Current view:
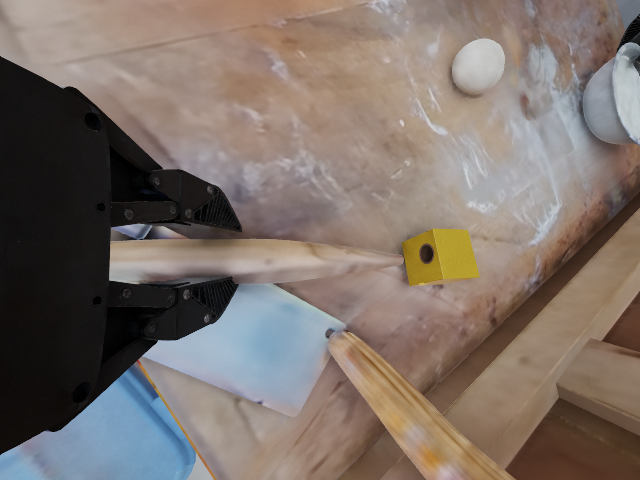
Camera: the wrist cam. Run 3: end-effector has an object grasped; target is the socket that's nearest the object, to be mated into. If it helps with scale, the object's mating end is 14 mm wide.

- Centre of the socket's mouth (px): [426, 253]
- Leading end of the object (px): [402, 259]
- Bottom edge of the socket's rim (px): [426, 262]
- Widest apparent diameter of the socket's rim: 17 px
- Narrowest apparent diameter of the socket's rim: 12 px
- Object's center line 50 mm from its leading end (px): [353, 260]
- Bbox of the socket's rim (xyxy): [420, 245, 432, 262]
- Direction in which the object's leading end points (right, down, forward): [0.93, 0.02, 0.37]
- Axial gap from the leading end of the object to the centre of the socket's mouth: 26 mm
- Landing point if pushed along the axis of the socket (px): [425, 259]
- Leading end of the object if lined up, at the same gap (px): [403, 253]
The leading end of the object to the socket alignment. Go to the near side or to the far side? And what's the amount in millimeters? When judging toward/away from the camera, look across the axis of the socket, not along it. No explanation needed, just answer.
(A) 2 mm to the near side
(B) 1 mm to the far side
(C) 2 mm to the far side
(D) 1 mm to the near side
A
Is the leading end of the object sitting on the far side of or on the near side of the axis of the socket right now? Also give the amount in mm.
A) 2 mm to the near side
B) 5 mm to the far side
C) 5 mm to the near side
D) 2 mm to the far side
D
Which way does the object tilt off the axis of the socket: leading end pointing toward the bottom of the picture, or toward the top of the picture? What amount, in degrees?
0 degrees
